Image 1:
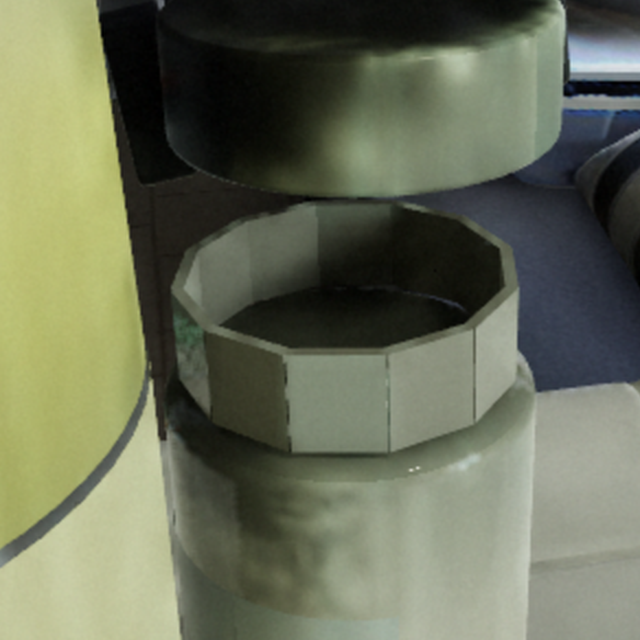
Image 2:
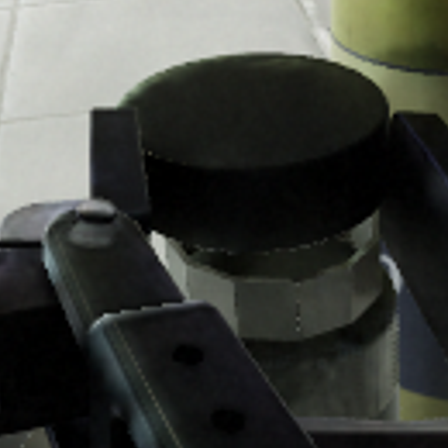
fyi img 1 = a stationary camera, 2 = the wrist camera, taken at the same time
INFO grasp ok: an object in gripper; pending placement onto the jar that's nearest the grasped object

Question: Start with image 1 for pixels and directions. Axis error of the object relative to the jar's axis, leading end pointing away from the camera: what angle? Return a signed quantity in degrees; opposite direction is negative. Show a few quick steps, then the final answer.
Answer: Leading end at (363, 127)
10 mm back along its center line: (361, 41)
If it were straight, that would be at (361, 42)
The difference has a component of 0.5 px farther from the camera
At about 2.57 px/mm, that's 0.5 / 2.57 = 0.2 mm
Its rear end leans asin(0.2 / 10) = 1° that way, so its leading end points closer to the camera
Answer: -1
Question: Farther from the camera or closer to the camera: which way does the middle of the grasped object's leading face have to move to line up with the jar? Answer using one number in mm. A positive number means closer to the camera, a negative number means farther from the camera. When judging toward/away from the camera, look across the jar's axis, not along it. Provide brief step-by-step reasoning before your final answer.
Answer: Image 1: leading end at (363, 127), jar at (344, 268)
Image 2: leading end at (252, 181), jar at (272, 222)
Let g be the gap along the axis, d the offset away from image 1's camera, and s the offset to the right in image 1
s ≈ 2.7 mm
In image 1 it looks 15.8 mm out along the axis: 0.89 g + 0.45 d = 15.8
In image 2 it looks 6.9 mm out along the axis: 0.86 g - 0.52 d + 0.01 s = 6.9
Solving: g = 13.3 mm, d = 8.8 mm
Answer: 8.8
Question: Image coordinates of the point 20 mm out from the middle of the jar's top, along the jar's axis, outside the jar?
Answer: (338, 97)
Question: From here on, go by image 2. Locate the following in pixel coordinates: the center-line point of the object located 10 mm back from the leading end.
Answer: (248, 128)
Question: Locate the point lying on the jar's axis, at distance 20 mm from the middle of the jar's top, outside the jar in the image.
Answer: (266, 121)
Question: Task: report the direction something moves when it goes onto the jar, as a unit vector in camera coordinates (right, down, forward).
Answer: [0.11, 0.92, 0.38]
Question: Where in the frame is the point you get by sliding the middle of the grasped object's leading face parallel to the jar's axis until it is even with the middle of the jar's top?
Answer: (257, 249)
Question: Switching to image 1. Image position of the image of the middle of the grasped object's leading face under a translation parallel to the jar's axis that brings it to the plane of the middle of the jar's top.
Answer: (366, 233)
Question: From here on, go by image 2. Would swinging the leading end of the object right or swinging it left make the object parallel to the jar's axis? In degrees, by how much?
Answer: 0 degrees
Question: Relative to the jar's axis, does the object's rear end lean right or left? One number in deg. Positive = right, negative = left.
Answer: 0
